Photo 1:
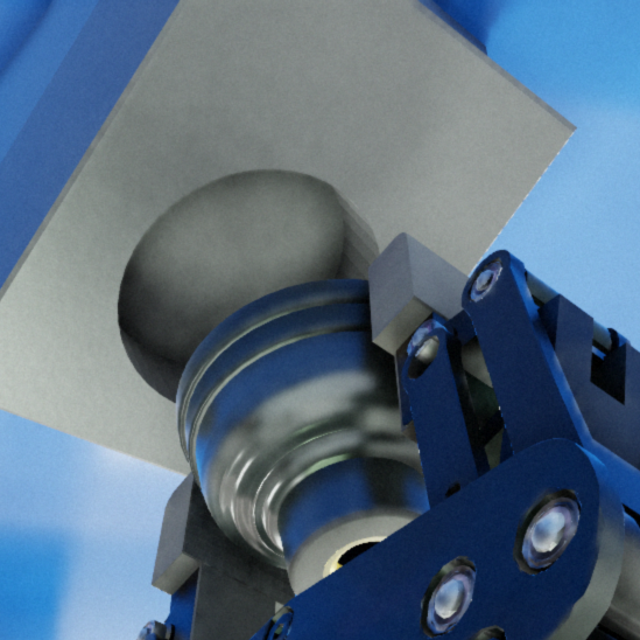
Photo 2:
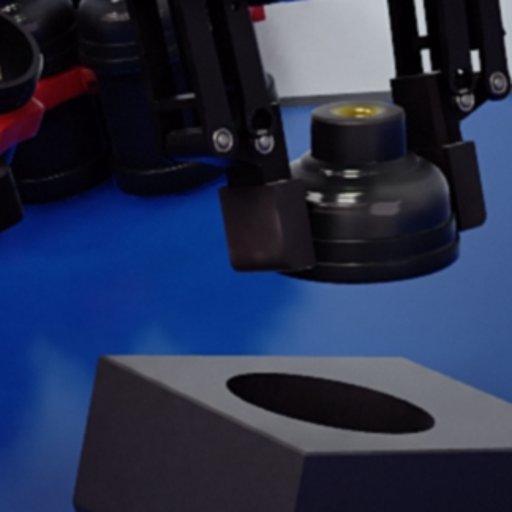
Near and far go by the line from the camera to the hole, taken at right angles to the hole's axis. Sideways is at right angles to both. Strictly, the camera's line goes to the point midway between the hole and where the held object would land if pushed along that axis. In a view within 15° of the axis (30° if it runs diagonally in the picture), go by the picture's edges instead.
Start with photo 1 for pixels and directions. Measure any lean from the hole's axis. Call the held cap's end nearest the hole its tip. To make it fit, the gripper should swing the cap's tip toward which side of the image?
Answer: Left
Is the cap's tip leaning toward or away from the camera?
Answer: It's leaning toward the camera.
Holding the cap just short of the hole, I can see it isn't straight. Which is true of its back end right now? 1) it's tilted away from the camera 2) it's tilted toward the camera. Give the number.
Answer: 1
